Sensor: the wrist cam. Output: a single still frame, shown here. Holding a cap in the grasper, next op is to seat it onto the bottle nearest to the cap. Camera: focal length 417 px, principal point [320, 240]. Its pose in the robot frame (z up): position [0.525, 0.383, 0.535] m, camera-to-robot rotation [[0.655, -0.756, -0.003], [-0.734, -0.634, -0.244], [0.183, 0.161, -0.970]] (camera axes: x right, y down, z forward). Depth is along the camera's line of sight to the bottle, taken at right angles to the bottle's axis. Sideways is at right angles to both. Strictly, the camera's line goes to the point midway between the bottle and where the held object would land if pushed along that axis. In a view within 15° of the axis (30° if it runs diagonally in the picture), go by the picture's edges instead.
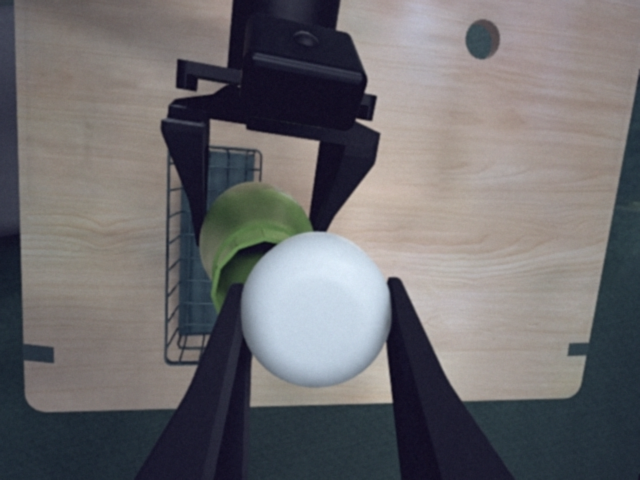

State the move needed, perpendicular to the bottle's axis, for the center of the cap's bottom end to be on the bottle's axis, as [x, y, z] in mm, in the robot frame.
[-10.3, 12.0, 0.0]
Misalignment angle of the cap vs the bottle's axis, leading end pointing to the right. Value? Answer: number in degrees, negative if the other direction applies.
8
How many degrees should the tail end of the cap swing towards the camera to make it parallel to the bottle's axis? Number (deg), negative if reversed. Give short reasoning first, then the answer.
If it were straight, the cap would be seen about 20° from end-on
It's seen about 12° from end-on
Its tail end leans 20 - 12 = 8° nearer to the camera, so its leading end points further from the camera
=> -8
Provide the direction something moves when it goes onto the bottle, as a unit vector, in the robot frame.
[0.00, 0.00, -1.00]
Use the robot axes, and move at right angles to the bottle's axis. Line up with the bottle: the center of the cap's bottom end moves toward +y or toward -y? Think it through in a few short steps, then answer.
Move to the right ≈ -14.7 mm, along [0.88, -0.47, 0.00]
Move further from the camera ≈ -5.8 mm, along [-0.47, -0.88, 0.00]
y: -14.7 × -0.47 + -5.8 × -0.88 = 12.0 mm
=> +y
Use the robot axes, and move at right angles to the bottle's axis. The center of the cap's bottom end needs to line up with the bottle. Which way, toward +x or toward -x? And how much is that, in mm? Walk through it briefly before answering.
Move to the right ≈ -14.7 mm, along [0.88, -0.47, 0.00]
Move further from the camera ≈ -5.8 mm, along [-0.47, -0.88, 0.00]
x: -14.7 × 0.88 + -5.8 × -0.47 = -10.2 mm
=> -x, 10.2 mm
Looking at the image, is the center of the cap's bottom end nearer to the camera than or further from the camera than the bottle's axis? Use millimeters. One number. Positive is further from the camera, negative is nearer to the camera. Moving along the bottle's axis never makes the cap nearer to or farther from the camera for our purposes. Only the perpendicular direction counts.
5.8
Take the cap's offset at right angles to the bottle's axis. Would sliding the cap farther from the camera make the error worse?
Yes
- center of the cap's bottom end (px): [316, 296]
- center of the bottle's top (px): [267, 291]
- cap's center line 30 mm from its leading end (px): [316, 321]
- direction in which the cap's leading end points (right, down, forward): [-0.01, -0.08, 1.00]
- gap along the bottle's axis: 8.9 mm
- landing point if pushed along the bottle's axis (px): [312, 289]
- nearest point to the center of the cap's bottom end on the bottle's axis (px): [268, 298]
